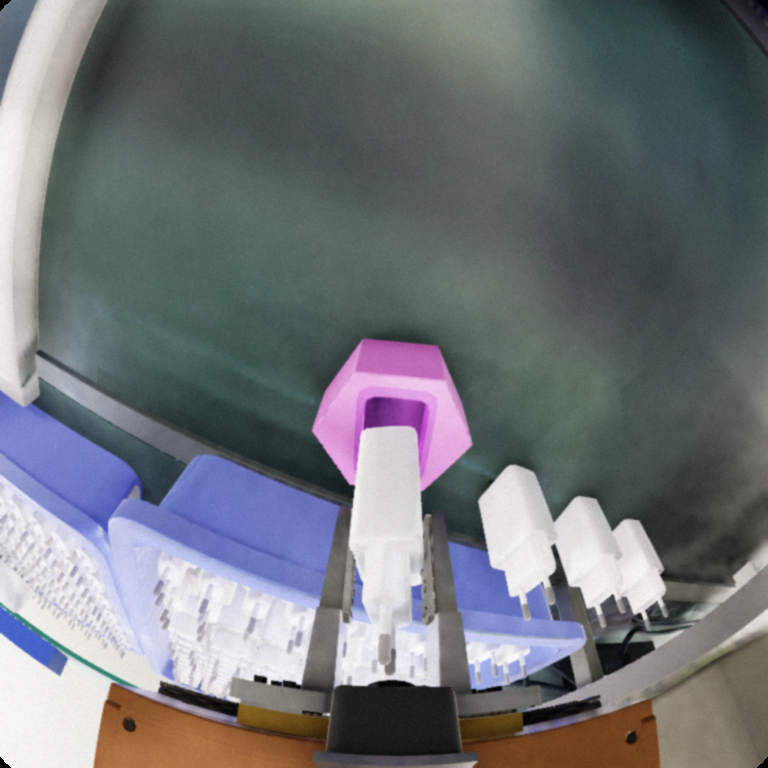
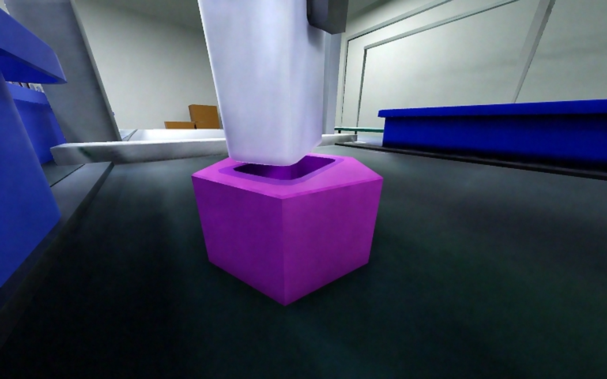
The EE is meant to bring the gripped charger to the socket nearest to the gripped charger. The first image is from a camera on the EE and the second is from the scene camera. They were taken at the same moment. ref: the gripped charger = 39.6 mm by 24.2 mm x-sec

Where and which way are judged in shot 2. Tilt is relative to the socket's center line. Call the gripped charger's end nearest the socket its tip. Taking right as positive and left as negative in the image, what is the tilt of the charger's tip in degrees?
2°
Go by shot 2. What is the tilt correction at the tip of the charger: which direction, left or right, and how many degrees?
Left, 2°
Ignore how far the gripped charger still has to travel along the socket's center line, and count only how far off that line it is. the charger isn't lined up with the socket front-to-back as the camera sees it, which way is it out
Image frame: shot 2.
forward, toward the camera
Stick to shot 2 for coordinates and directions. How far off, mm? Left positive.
3 mm
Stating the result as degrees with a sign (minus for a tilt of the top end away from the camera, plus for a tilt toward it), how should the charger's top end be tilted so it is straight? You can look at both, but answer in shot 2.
-5°
